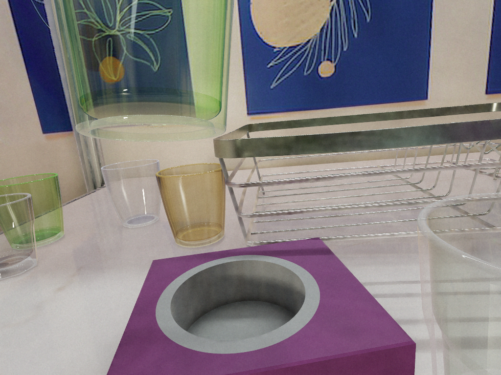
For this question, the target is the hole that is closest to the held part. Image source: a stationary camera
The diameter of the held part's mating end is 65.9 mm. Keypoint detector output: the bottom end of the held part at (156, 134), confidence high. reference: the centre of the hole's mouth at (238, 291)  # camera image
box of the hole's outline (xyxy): [170, 260, 305, 340]
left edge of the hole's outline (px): (170, 305)
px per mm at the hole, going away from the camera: 1.1
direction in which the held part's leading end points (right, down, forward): [0.04, 1.00, 0.05]
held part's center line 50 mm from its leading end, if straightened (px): (135, 5)
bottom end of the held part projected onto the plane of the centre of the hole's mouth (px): (183, 300)
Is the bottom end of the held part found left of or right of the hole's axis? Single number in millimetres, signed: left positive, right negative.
27.4
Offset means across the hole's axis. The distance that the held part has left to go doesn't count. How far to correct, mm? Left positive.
-27.4 mm
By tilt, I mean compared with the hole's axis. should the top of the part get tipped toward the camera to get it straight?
yes
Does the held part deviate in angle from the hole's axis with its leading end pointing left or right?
left
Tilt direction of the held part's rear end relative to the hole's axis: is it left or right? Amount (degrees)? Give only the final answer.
right, 5°
